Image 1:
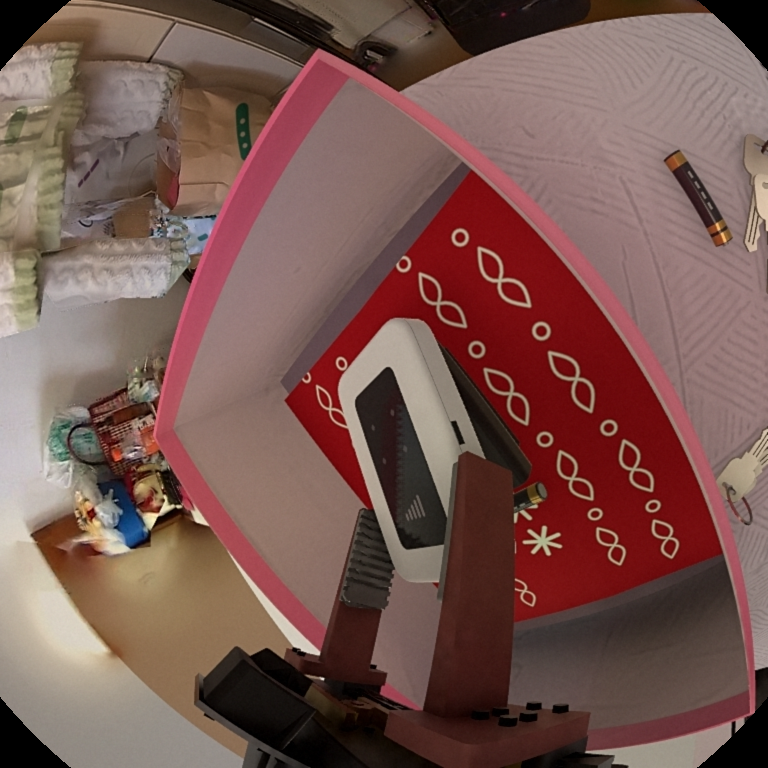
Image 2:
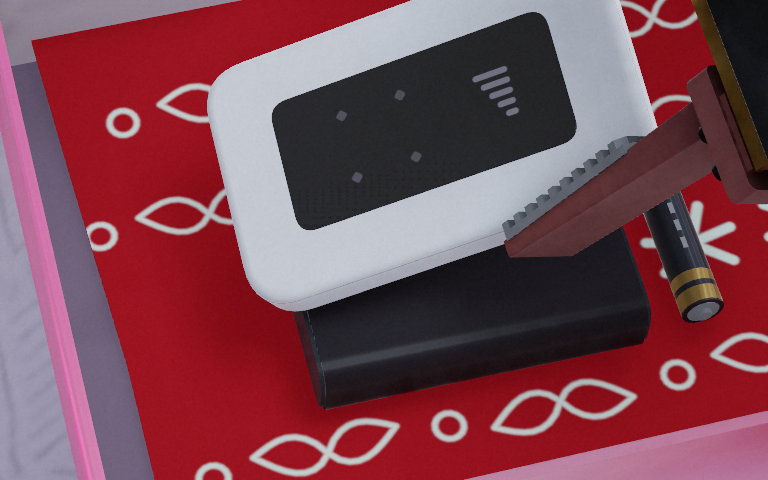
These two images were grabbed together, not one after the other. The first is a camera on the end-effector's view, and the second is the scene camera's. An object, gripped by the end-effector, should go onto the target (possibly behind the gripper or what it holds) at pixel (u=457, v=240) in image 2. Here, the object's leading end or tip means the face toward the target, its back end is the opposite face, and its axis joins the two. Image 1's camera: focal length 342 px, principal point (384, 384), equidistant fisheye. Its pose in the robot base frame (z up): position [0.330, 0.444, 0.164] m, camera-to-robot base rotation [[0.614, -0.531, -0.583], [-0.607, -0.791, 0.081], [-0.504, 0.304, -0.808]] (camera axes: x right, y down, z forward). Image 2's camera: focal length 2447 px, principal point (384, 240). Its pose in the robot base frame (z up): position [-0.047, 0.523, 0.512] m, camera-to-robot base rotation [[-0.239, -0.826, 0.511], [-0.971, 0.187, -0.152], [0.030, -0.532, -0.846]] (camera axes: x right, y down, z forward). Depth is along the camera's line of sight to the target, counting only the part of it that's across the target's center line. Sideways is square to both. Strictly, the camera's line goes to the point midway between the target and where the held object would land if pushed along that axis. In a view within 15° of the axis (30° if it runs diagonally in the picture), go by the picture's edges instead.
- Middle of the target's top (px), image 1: (434, 444)
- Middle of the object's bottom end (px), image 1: (425, 455)
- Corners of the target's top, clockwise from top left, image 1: (352, 405), (420, 345), (525, 484), (443, 521)
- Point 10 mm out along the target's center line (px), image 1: (425, 453)
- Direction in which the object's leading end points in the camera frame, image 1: [0.81, -0.07, 0.58]
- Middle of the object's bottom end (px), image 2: (439, 139)
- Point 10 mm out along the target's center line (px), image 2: (459, 217)
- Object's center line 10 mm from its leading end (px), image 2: (426, 126)
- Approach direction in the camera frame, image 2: [-0.03, 0.53, 0.85]
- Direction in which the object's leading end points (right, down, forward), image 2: [0.31, 0.24, 0.92]
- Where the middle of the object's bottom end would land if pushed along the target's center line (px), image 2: (433, 201)
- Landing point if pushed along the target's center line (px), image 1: (448, 428)
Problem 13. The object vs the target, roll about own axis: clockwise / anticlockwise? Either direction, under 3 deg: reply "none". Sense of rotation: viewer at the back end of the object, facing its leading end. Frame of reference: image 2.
none
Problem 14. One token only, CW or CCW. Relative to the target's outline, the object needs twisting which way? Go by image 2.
CCW
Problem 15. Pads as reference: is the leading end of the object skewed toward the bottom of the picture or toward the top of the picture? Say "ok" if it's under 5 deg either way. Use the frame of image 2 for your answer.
ok
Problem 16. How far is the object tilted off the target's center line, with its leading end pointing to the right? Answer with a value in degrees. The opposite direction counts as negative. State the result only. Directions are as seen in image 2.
18
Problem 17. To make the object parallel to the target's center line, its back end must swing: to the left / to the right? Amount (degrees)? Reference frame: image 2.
Right, 18 deg
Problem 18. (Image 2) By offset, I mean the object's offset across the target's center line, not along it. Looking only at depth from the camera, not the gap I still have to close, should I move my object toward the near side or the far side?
Toward the near side.
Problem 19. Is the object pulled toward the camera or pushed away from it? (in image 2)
pushed
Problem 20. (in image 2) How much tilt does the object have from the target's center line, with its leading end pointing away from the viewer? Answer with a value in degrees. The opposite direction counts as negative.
19
